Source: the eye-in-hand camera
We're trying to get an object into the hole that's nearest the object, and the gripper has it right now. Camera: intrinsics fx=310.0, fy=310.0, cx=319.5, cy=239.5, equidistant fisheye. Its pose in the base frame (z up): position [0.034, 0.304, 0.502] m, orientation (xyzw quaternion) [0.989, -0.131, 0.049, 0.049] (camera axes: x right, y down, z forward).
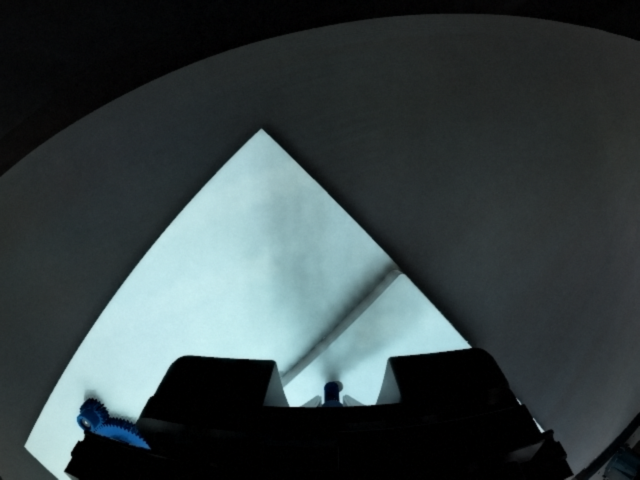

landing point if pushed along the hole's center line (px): (330, 383)
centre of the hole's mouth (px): (335, 387)
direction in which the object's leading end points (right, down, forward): [0.01, -0.16, 0.99]
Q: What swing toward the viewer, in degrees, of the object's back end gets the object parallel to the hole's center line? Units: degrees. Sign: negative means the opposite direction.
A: 2.4
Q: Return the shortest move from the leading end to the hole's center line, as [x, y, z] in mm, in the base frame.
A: [2.4, -3.3, 0.0]
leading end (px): (331, 386)
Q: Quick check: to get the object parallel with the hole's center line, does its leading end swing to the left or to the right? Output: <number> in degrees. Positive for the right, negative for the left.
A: -7.9
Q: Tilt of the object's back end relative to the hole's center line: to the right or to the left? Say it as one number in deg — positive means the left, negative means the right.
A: 7.9
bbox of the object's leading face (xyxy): [324, 381, 338, 392]
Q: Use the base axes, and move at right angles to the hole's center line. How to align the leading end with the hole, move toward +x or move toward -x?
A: +x
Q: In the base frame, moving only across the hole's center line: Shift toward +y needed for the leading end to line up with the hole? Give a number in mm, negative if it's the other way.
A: -3.3
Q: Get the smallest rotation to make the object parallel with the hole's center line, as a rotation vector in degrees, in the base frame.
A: [-2, 8, 0]
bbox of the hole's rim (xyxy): [328, 380, 343, 393]
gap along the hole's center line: 3.5 mm
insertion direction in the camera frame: [-0.11, -0.08, 0.99]
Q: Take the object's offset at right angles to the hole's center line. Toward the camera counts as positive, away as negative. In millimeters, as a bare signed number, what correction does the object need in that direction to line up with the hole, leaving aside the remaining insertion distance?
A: -3.3
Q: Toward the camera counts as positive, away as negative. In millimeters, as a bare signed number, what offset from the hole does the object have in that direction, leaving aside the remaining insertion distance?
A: 3.3
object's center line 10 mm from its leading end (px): (331, 397)
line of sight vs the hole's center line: 33.3°
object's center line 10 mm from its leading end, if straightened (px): (333, 396)
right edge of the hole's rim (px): (343, 385)
